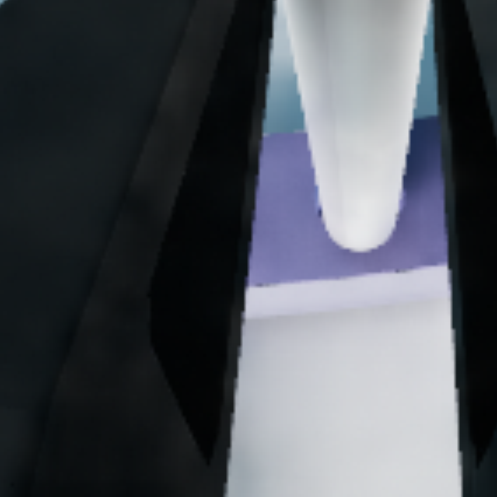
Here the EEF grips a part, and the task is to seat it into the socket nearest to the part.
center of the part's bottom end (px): (360, 217)
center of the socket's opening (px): (359, 196)
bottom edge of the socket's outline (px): (359, 237)
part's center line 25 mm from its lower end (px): (359, 198)
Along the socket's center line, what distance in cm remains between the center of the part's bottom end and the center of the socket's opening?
Can't tell exactly when looking along the axis: probably 0.00 to 1.50 cm. A look from the side would help.
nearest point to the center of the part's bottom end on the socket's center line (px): (359, 195)
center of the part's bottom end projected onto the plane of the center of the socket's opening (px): (360, 218)
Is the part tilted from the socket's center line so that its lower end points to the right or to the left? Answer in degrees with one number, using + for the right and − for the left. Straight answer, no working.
0
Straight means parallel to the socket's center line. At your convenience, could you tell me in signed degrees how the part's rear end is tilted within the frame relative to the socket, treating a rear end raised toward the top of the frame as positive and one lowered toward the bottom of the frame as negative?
-4°
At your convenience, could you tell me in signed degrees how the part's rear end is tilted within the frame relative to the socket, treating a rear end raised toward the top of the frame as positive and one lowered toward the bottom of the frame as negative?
-4°
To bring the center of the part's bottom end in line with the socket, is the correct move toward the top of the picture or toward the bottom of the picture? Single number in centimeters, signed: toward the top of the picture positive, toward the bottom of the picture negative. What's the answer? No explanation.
0.54
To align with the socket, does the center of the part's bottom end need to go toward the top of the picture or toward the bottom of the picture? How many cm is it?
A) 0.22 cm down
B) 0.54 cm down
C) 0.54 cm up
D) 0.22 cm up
C
